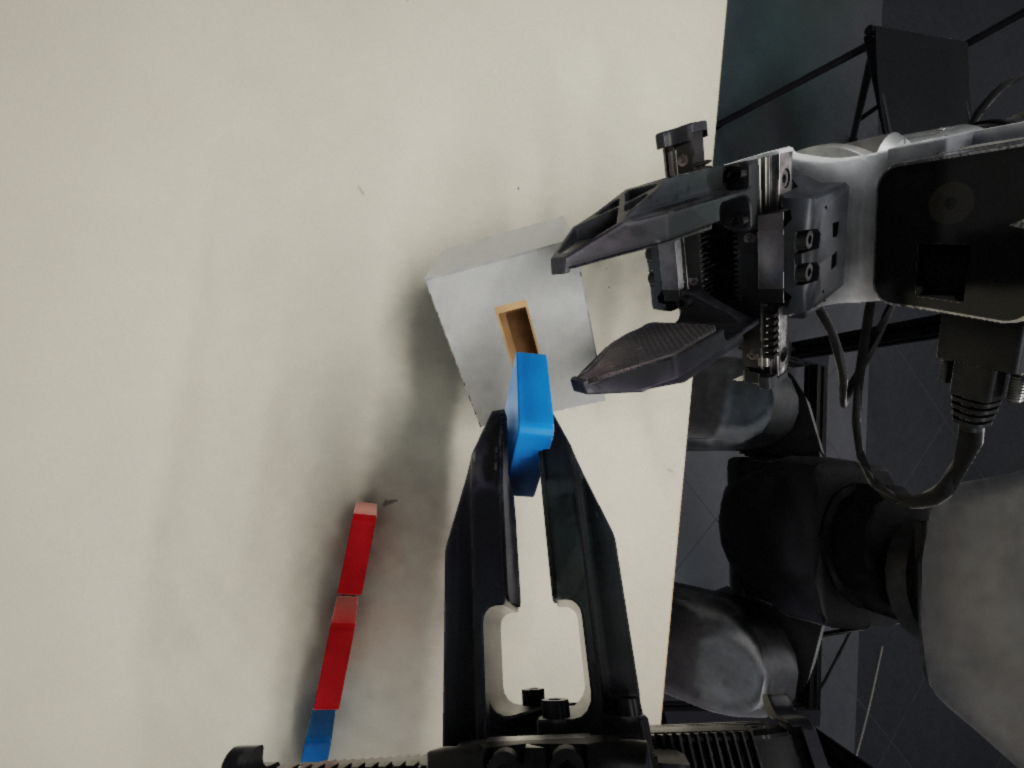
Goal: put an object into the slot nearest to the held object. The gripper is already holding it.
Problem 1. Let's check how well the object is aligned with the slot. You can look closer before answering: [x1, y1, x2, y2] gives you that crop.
[330, 250, 590, 510]
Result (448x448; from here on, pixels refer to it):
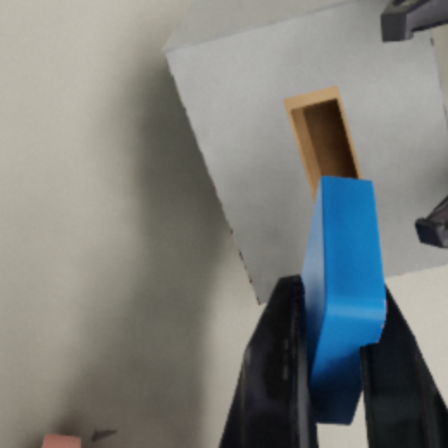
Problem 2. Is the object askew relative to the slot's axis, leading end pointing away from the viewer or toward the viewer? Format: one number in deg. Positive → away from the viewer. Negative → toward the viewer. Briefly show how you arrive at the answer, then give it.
Leading end at (332, 236)
30 mm back along its center line: (338, 365)
If it were straight, that would be at (334, 336)
The difference has a component of 31.3 px away from the viewer
At about 4.86 px/mm, that's 31.3 / 4.86 = 6.4 mm
Its back end leans asin(6.4 / 30) = 12° that way, so its leading end points toward the viewer
So: -12
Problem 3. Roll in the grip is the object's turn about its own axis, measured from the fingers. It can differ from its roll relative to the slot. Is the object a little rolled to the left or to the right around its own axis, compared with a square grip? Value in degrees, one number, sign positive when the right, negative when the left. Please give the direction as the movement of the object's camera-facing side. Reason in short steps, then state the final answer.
Across its leading end, its midline runs from (308, 234) to (356, 238)
Square in the fingers, that would run from (308, 238) to (356, 234)
So it's rolled about 14° to the right
So: 14
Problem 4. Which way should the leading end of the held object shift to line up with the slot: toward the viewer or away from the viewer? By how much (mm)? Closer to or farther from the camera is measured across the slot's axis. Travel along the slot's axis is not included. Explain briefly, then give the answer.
Leading end at (332, 236), slot at (333, 173)
Gap along the axis ≈ 22.5 mm
Pushed straight in, it lands at (331, 182)
Its miss has a component of 9.2 px away from the viewer
Scale that way ≈ 4.12 px/mm
Offset = 9.2 / 4.12 = 2.2 mm
So: toward, 2.2 mm
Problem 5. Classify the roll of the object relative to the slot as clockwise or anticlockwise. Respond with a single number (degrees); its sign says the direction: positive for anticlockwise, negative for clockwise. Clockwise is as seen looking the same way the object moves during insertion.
-23
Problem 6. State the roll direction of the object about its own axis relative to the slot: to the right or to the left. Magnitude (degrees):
right, 23°
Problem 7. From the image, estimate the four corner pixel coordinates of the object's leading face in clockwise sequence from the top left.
(320, 170), (372, 175), (342, 293), (298, 289)
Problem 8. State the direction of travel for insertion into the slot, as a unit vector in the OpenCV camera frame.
[0.01, -0.52, 0.86]
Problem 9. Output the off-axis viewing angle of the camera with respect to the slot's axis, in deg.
27°
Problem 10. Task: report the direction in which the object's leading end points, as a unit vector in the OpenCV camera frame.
[-0.01, -0.69, 0.73]
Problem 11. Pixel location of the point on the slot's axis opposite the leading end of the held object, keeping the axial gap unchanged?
(334, 226)
